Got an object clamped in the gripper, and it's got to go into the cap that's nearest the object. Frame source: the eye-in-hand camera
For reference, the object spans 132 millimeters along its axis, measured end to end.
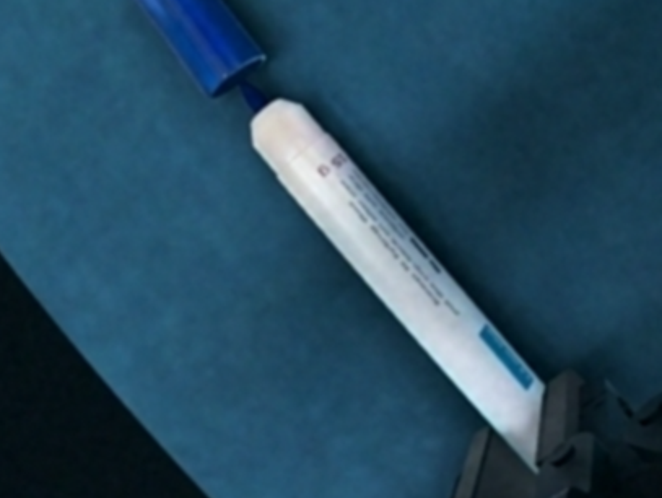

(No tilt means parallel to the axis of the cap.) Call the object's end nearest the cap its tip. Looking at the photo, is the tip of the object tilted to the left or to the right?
To the left.
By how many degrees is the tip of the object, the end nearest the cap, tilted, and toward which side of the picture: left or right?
2.9° to the left
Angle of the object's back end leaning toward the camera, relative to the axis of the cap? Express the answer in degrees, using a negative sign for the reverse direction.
1.3
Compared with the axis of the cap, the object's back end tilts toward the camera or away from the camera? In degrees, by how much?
toward, 1.3 degrees
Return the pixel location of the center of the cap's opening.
[237, 78]
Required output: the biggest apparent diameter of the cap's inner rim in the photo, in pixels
65 px
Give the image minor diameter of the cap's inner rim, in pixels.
12 px
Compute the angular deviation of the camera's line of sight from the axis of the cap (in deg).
79.1 degrees
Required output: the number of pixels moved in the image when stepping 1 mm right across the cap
4.7
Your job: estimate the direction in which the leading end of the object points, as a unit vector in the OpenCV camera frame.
[-0.65, -0.76, 0.02]
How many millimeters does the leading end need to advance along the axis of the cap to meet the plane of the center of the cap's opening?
1.1 mm
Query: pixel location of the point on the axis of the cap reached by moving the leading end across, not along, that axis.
[240, 82]
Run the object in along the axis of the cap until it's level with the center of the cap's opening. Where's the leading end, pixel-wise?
[238, 79]
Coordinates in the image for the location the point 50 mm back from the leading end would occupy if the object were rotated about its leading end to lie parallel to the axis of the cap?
[385, 270]
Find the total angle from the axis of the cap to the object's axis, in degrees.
3.2 degrees
